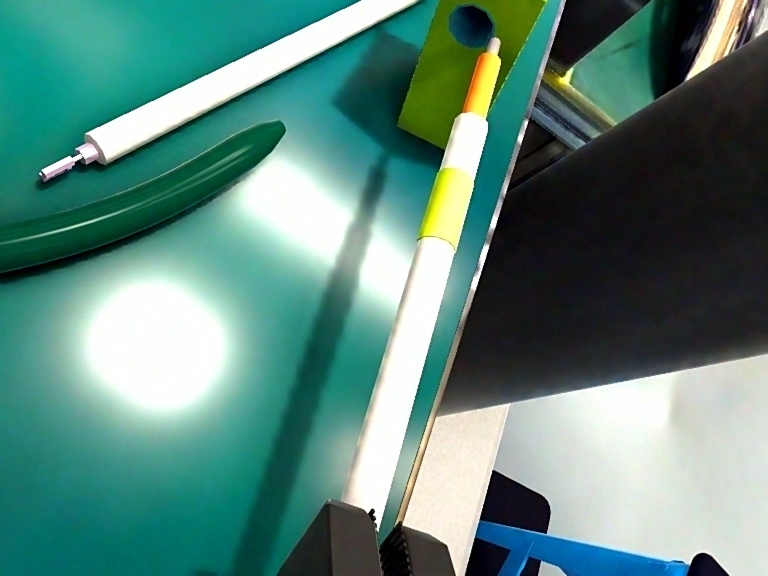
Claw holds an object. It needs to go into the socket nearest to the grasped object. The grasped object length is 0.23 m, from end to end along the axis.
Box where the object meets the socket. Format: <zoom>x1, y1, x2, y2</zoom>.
<zoom>430, 0, 590, 160</zoom>
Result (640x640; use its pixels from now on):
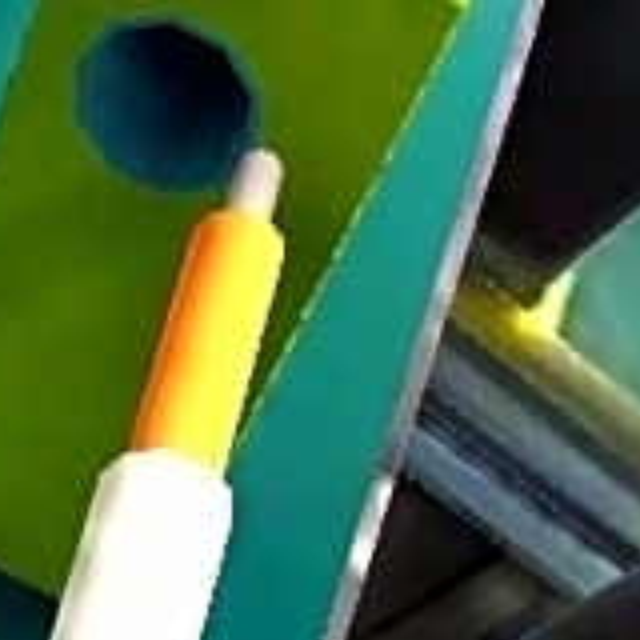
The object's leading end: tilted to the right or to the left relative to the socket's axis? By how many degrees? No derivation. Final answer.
9° left
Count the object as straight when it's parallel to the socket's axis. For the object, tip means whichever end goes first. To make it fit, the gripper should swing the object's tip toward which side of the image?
Right
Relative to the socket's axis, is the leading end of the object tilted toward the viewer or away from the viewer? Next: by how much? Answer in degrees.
5° toward
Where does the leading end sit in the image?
x=261, y=164
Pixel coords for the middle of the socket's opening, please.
x=166, y=106
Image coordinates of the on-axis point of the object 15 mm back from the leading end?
x=206, y=355
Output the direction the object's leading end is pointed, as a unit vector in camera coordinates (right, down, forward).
[0.28, -0.88, 0.39]
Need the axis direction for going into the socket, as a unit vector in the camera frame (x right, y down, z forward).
[0.40, -0.78, 0.48]
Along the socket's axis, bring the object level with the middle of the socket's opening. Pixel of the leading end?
x=275, y=136
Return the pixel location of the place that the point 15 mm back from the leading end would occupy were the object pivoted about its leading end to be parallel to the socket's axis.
x=178, y=324
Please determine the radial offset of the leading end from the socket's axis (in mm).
6.9
